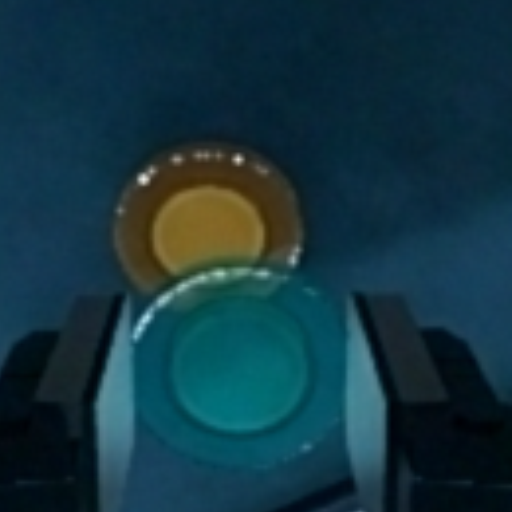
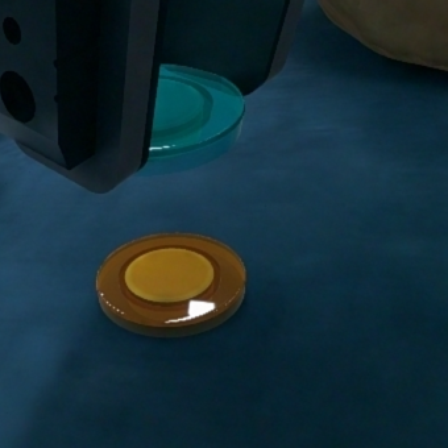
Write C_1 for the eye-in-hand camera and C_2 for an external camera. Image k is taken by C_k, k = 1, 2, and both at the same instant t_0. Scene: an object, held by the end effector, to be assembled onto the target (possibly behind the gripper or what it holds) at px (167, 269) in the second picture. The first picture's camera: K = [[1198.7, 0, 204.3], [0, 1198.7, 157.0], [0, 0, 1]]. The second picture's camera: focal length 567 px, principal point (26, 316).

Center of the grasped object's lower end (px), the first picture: (238, 352)
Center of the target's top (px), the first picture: (208, 240)
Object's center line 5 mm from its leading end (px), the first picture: (239, 370)
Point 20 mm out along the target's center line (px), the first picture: (207, 306)
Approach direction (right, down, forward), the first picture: [0.01, -0.42, 0.91]
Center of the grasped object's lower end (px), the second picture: (144, 133)
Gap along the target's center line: 32.0 mm
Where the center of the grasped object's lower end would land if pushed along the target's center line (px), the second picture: (154, 281)
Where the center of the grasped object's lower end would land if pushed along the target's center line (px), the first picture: (236, 239)
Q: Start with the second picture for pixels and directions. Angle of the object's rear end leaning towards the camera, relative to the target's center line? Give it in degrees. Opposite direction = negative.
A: 4
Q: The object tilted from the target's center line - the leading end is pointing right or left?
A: Left
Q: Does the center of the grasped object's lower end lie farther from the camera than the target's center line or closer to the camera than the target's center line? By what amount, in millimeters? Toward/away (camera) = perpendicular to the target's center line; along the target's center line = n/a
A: Closer, 3.6 mm
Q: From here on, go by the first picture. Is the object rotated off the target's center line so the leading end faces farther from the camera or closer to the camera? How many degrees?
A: Farther, 6°
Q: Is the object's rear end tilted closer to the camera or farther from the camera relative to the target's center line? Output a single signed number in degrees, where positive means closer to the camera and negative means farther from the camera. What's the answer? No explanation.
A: 6
